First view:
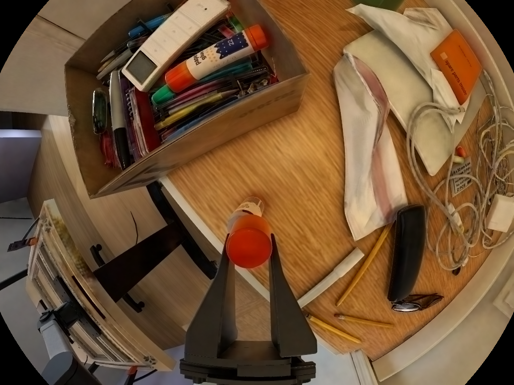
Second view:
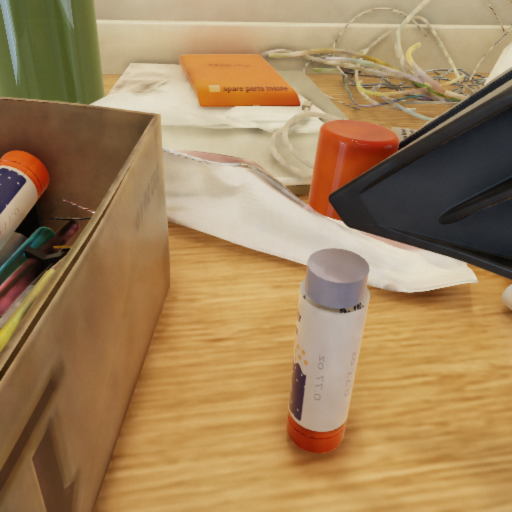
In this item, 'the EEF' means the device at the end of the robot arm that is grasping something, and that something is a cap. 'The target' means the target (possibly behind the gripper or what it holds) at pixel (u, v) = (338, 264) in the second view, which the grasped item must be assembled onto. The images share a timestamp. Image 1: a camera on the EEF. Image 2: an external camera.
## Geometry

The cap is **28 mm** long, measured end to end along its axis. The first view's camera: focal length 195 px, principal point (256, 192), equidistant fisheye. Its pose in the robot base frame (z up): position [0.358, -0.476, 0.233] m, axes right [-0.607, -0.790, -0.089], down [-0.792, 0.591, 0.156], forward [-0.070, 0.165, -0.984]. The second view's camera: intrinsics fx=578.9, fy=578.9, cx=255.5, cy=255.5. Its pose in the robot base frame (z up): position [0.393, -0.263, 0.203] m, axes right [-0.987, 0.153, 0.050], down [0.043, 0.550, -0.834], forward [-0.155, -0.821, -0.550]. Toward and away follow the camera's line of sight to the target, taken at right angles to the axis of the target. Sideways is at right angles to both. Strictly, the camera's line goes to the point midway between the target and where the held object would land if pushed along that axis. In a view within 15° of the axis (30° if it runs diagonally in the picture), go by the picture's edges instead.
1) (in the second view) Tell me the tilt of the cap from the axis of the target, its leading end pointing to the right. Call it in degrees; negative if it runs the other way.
-2

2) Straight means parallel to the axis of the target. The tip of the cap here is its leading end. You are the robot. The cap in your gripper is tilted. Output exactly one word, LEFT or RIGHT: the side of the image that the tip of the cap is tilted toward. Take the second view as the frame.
LEFT

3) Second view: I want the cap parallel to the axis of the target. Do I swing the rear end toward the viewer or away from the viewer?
toward

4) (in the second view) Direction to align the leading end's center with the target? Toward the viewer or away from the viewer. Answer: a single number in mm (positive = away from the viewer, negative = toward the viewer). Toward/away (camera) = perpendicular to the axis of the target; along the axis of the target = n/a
-10.9
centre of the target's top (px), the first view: (240, 228)
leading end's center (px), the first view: (250, 232)
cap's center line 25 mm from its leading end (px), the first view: (249, 248)
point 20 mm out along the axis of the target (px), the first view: (235, 238)
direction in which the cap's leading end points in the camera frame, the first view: [-0.01, -0.17, 0.99]
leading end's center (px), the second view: (346, 206)
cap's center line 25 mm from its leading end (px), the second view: (359, 137)
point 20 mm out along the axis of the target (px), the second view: (346, 215)
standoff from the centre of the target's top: 17.6 mm
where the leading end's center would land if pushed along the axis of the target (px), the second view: (339, 248)
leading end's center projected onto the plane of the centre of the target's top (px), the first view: (253, 224)
